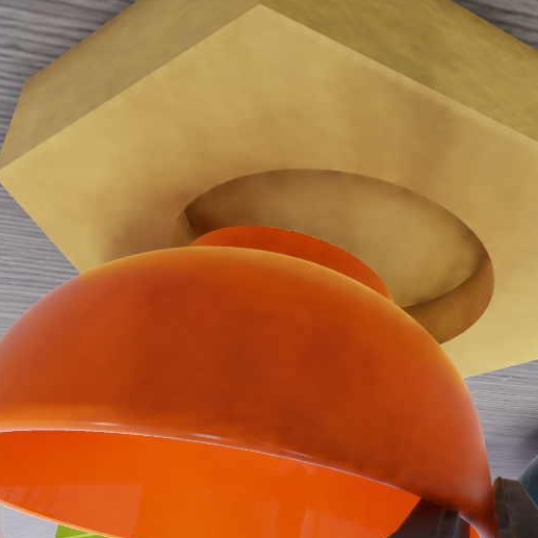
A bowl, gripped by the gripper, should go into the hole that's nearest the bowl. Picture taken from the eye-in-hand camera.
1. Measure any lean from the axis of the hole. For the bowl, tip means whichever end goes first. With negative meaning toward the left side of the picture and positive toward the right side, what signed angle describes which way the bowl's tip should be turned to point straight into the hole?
-5°

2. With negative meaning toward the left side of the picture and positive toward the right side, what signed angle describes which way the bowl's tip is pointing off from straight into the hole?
+5°

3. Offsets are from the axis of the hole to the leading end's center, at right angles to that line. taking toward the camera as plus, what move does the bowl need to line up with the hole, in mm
-1.2 mm

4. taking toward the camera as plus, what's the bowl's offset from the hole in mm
+1.2 mm

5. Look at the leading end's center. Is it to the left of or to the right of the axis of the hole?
left

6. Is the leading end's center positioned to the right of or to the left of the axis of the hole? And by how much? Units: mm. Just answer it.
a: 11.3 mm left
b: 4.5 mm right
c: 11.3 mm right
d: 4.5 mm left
a

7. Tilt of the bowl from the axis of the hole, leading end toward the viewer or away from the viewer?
toward

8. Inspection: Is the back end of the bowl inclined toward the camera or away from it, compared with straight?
The back end is inclined 2° away from the camera.
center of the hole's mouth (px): (339, 284)
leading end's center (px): (292, 290)
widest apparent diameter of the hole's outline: 328 px
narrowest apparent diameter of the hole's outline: 185 px
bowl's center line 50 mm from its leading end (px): (249, 480)
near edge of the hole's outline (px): (355, 173)
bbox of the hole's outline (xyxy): [170, 168, 494, 358]
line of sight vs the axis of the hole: 56 degrees
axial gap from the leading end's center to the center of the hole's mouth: 4.8 mm
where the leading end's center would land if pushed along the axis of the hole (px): (294, 275)
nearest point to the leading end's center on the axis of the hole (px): (337, 299)
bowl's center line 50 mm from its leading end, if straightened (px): (271, 481)
